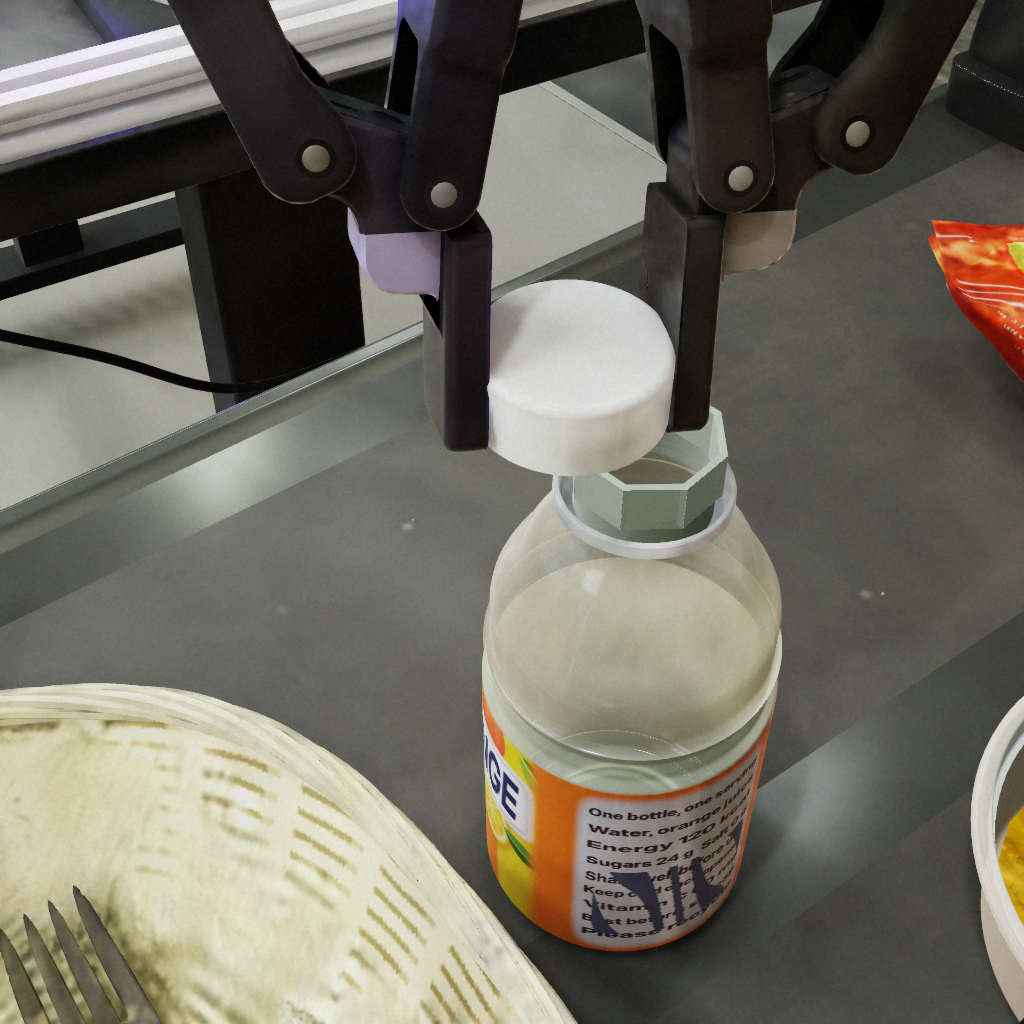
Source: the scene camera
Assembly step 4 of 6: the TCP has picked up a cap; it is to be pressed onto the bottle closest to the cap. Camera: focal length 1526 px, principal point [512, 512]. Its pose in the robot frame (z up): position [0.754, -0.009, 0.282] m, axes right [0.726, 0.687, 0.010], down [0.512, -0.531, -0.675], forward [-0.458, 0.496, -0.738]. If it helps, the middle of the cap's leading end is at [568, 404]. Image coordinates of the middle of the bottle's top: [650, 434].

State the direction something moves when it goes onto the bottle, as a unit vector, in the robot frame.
[0.00, 0.00, -1.00]
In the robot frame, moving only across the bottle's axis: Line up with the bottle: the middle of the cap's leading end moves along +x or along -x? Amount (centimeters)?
0.70 cm +x
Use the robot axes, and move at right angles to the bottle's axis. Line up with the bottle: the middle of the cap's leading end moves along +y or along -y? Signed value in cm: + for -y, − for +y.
-1.45
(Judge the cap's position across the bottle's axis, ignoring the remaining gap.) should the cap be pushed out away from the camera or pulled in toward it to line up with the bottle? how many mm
pushed out away from the camera, 7.2 mm
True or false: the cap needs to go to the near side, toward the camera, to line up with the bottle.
False
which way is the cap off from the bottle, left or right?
left
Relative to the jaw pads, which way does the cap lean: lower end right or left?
right
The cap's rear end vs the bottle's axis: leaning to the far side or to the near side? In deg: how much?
0.2° to the far side
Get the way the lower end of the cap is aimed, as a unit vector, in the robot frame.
[0.00, -0.01, -1.00]
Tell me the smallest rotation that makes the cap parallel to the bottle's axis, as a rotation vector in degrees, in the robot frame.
[0, 0, 0]
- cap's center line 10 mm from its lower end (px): [571, 360]
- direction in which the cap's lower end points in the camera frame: [-0.02, 0.68, 0.74]
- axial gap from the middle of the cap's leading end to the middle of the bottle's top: 1.24 cm
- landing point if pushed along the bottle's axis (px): [565, 456]
